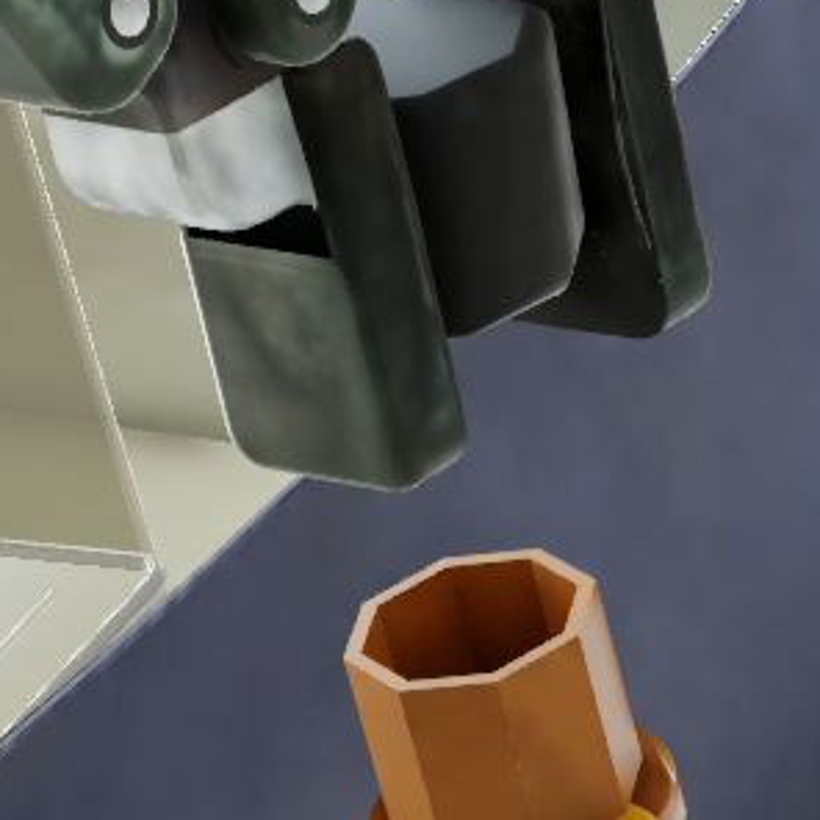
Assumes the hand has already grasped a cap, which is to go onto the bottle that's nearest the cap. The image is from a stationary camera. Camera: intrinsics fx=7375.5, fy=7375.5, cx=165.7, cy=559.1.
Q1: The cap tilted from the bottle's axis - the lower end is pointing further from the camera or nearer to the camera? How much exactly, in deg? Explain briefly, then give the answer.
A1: If it were straight, the cap would be seen about 62° from end-on
It's seen about 65° from end-on
Its tail end leans 65 - 62 = 3° further from the camera, so its lower end points nearer to the camera
So: 3° nearer
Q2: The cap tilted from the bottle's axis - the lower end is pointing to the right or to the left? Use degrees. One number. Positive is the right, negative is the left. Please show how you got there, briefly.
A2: Lower end at (429, 281)
20 mm back along its center line: (389, 59)
If it were straight, that would be at (371, 68)
The difference has a component of 19.3 px to the right
At about 12.46 px/mm, that's 19.3 / 12.46 = 1.5 mm
Its tail end leans asin(1.5 / 20) = 4° that way, so its lower end points to the left
So: -4
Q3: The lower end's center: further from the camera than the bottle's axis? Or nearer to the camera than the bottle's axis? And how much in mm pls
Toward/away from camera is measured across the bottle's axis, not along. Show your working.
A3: Lower end at (429, 281), bottle at (469, 619)
Gap along the axis ≈ 31.4 mm
Pushed straight on, it lands at (516, 602)
Its miss has a component of 3.6 px further from the camera
Scale that way ≈ 6.01 px/mm
Offset = 3.6 / 6.01 = 0.6 mm
So: 0.6 mm further
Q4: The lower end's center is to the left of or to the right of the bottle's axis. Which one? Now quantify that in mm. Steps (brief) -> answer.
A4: Lower end at (429, 281), bottle at (469, 619)
Gap along the axis ≈ 31.4 mm
Pushed straight on, it lands at (516, 602)
Its miss has a component of 50.4 px to the right
Scale that way ≈ 11.97 px/mm
Offset = 50.4 / 11.97 = 4.2 mm
So: 4.2 mm right
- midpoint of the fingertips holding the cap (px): (483, 384)
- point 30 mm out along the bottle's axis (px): (384, 313)
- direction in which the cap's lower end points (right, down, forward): [0.18, 0.88, 0.45]
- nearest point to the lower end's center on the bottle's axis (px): (380, 298)
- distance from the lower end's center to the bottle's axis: 4.3 mm
